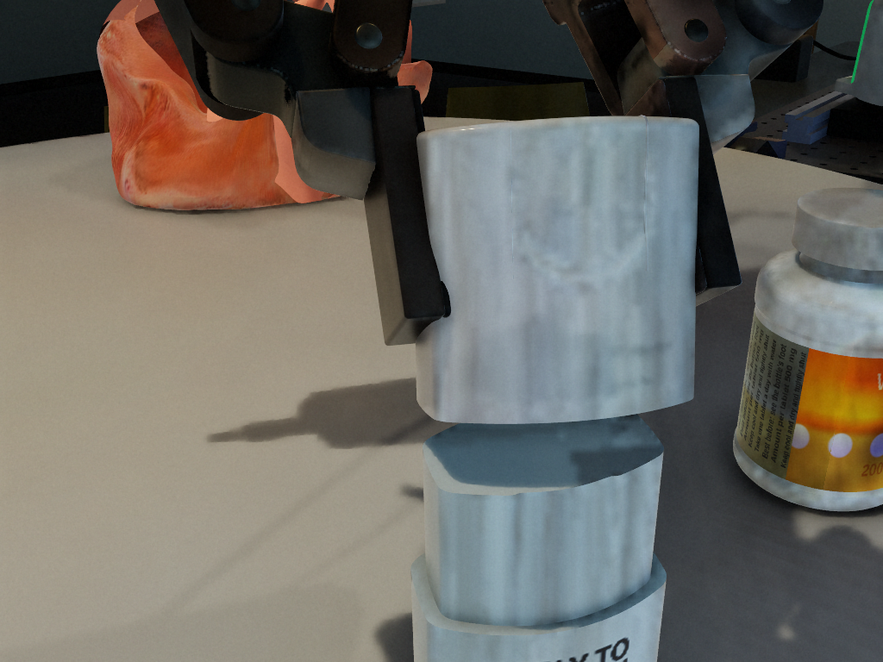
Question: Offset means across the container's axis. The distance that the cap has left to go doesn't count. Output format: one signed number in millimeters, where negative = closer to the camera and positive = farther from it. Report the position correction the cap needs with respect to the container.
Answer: -3.7

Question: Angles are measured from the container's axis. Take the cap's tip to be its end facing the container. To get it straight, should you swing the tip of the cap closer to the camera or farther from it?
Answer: farther

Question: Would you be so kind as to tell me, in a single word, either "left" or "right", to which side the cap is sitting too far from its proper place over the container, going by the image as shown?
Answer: right

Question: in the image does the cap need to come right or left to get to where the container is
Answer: left

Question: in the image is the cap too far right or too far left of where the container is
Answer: too far right

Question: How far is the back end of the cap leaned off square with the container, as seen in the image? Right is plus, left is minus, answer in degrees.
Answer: -3.2°
